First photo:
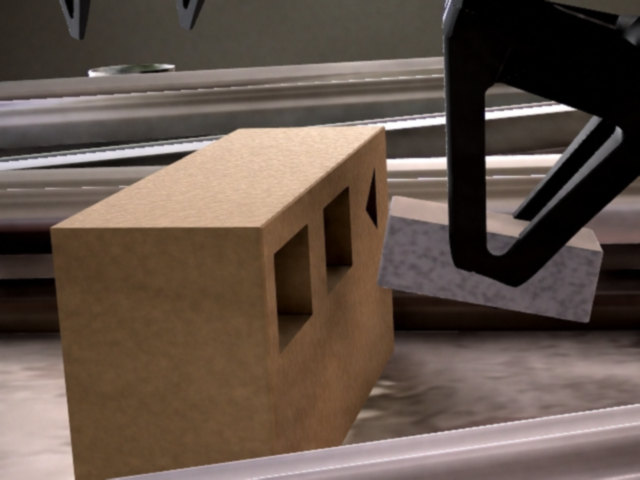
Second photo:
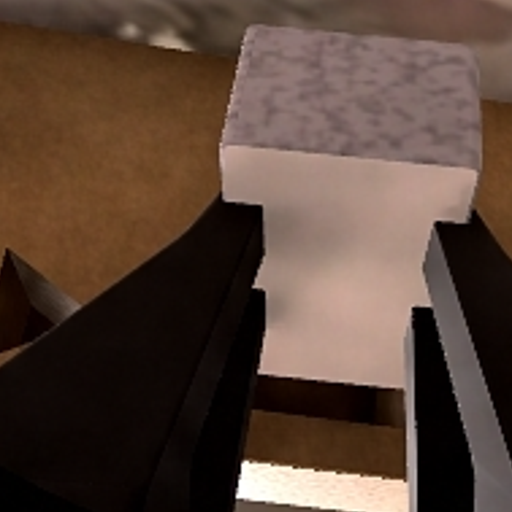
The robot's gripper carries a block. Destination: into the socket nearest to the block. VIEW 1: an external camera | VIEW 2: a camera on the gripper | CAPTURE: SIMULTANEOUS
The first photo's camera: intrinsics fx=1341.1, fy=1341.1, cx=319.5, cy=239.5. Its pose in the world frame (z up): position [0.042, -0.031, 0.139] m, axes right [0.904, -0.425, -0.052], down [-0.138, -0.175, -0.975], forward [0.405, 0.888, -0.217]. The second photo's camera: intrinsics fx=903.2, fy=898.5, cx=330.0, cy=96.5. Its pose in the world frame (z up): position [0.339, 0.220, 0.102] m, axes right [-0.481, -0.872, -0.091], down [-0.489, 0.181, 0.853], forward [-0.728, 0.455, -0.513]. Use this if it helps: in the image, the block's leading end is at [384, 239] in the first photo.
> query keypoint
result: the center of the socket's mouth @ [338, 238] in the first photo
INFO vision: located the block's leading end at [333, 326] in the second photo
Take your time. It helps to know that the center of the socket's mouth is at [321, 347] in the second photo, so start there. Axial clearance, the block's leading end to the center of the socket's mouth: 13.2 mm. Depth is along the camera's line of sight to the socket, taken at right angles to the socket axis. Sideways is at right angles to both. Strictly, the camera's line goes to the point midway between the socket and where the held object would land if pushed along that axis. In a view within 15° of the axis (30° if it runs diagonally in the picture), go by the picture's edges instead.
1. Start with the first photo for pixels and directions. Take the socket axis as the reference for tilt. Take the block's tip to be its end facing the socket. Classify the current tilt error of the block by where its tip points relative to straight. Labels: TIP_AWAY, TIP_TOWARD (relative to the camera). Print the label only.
TIP_TOWARD
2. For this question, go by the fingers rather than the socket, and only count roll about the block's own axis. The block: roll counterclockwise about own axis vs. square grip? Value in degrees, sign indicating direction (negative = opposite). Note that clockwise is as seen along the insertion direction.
-1
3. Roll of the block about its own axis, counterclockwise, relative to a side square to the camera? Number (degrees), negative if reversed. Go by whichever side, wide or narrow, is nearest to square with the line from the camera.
13
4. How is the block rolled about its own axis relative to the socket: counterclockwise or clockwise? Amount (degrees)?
Clockwise, 1°
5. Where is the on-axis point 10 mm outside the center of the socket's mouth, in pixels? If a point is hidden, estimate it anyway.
[373, 238]
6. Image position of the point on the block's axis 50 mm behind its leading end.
[562, 269]
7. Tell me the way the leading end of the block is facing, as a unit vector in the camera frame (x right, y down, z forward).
[-0.98, -0.17, 0.06]
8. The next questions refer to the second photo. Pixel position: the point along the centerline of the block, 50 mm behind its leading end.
[352, 133]
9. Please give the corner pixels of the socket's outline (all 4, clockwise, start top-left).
[235, 270], [416, 295], [411, 429], [215, 404]
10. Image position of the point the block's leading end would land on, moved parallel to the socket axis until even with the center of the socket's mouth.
[321, 346]
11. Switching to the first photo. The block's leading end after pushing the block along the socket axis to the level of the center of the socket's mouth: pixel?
[338, 239]
